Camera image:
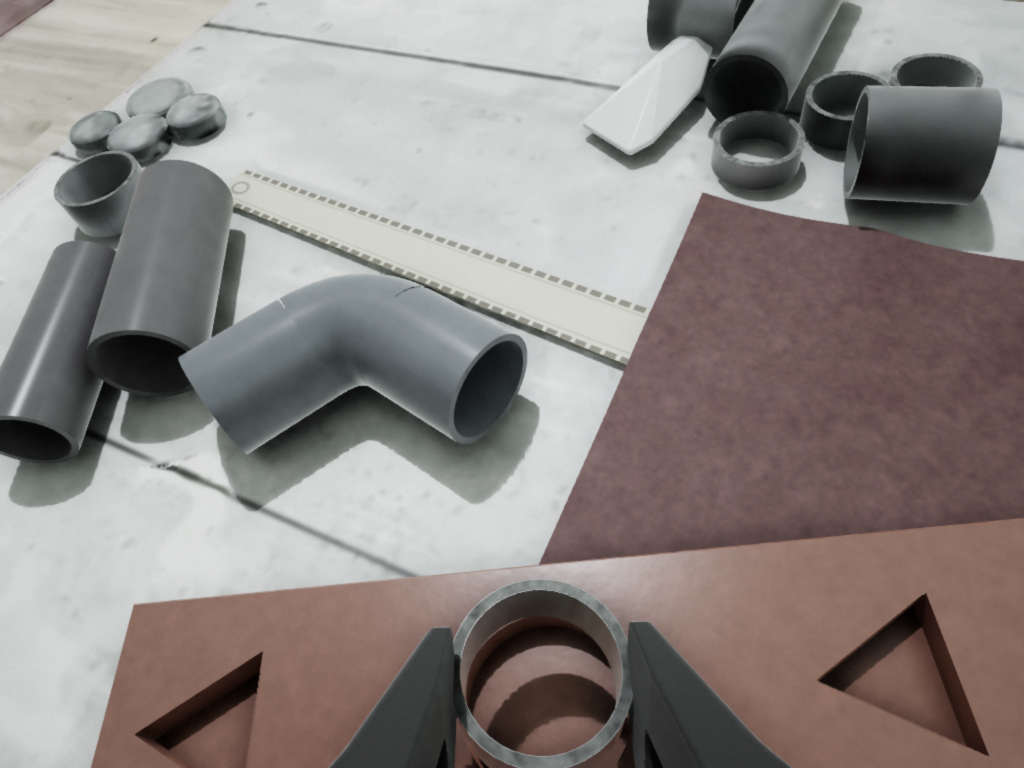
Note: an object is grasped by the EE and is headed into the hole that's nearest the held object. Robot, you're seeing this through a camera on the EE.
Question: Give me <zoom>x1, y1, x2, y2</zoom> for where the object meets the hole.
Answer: <zoom>420, 398, 790, 768</zoom>
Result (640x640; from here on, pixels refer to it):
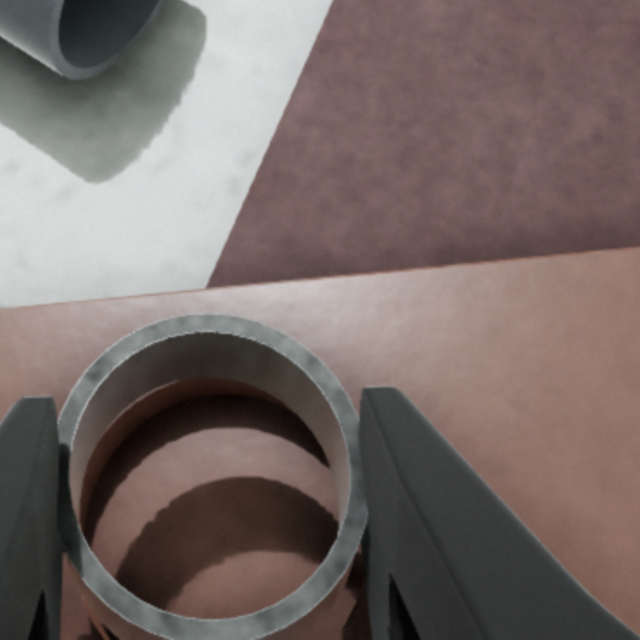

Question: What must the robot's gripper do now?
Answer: Swing the object's rear end 6° left and 4° down in the image, pivoting on its bottom. Then slide it straight in.
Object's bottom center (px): (208,504)
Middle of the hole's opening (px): (217,525)
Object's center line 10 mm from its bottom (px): (208,468)
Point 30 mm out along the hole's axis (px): (177,444)
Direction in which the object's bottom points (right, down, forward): [0.03, 0.63, 0.77]

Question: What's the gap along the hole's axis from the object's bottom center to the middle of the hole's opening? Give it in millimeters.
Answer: Can't tell exactly from nearly end-on: probably 0 to 13 mm. A look from the side would help.
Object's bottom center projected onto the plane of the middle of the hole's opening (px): (218,523)
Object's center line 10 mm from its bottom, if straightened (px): (196,478)
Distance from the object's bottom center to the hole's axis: 0 mm
